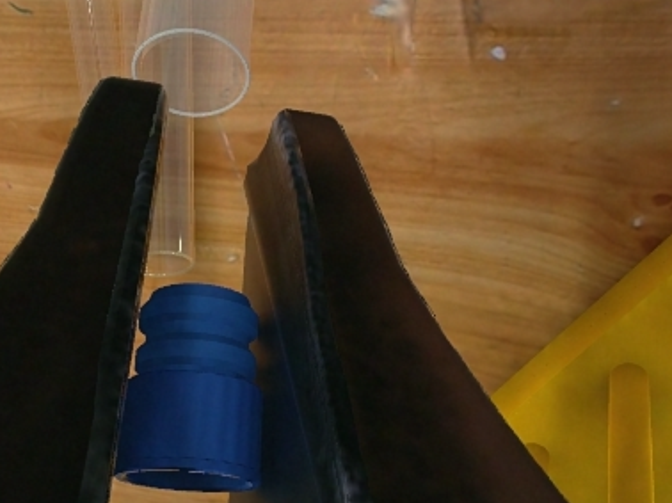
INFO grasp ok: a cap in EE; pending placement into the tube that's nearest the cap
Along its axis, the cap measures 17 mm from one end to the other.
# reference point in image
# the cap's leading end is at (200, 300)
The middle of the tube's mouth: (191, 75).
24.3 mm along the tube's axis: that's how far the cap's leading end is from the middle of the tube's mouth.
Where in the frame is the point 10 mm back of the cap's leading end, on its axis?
(192, 406)

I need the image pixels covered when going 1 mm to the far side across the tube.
7.1

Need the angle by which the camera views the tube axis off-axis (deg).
45.2

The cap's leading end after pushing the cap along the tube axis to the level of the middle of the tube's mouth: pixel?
(217, 105)

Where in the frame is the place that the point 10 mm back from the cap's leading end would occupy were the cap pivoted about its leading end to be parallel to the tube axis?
(191, 398)

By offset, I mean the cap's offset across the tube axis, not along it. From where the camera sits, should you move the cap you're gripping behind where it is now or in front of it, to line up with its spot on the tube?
In front

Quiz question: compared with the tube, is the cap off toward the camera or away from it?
Away from it

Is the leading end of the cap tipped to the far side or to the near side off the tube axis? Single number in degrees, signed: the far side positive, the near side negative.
-11.5

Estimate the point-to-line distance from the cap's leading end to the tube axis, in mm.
5
